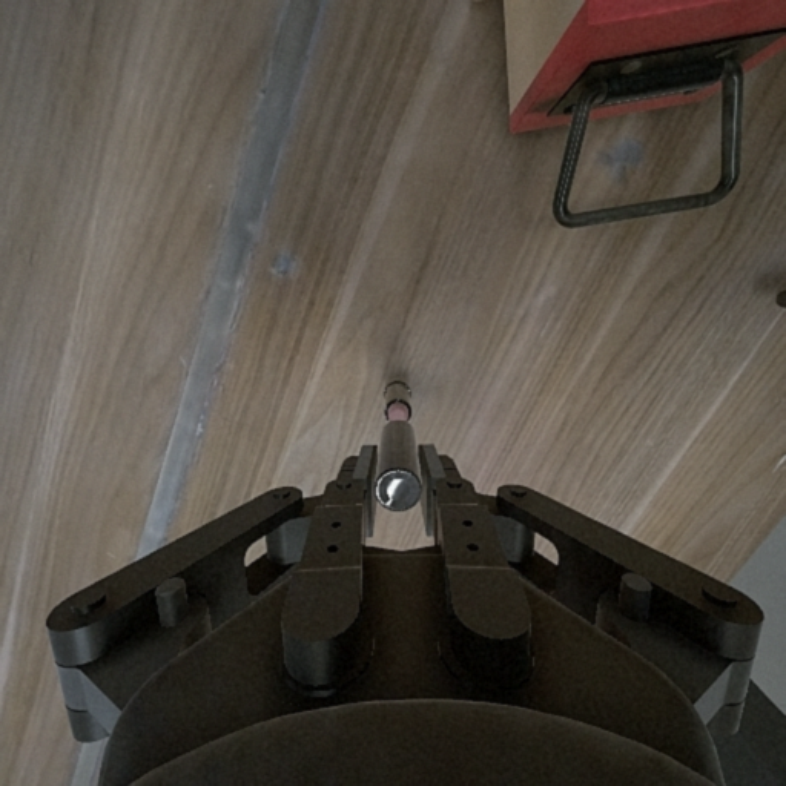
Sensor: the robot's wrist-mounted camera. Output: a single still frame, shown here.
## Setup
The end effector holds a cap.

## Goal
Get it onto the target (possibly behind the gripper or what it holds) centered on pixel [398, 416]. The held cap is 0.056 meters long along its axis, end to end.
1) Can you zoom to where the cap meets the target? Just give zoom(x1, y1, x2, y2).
zoom(300, 360, 460, 520)
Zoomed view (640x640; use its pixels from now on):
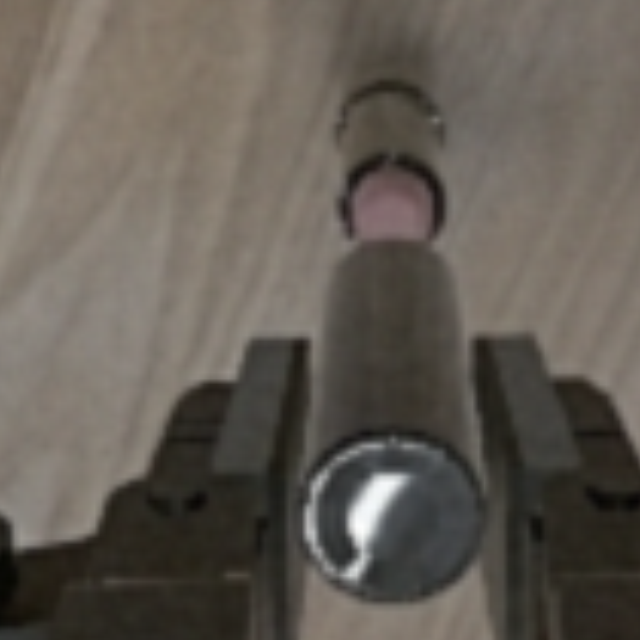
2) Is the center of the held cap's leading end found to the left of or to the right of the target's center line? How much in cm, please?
Left, 0.02 cm
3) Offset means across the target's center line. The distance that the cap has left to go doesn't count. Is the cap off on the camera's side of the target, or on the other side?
the other side
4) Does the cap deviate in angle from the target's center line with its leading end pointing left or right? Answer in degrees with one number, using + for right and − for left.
+1
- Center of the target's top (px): (392, 222)
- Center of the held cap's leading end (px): (393, 304)
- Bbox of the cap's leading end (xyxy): [323, 237, 463, 370]
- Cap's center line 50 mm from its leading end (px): (393, 488)
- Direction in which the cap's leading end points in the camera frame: [0.02, -0.24, 0.97]
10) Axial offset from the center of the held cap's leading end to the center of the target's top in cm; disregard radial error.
Hard to tell at this size: about 0.50 to 2.60 cm. A closer look would settle it.
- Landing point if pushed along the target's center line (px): (392, 270)
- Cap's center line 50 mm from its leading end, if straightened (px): (398, 494)
